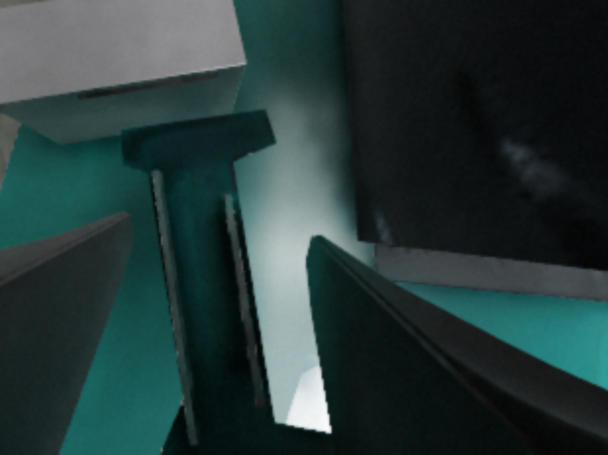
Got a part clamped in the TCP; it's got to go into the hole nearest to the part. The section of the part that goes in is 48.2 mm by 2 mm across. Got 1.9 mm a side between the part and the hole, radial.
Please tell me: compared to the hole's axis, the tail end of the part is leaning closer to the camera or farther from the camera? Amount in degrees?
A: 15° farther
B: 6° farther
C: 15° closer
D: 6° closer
D
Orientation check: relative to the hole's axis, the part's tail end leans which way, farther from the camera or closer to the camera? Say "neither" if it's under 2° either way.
closer
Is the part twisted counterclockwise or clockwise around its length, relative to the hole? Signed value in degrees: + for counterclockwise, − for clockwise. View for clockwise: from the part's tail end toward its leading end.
+2
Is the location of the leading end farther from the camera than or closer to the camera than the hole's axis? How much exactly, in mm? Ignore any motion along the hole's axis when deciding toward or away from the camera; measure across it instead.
13.1 mm closer
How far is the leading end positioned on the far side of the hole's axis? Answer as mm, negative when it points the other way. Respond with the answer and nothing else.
-13.1
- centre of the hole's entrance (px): [147, 86]
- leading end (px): [192, 118]
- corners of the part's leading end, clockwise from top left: [120, 129], [264, 105], [263, 107], [122, 131]
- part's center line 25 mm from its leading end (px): [205, 196]
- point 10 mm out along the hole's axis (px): [150, 112]
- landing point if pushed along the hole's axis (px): [184, 68]
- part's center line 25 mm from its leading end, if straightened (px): [205, 197]
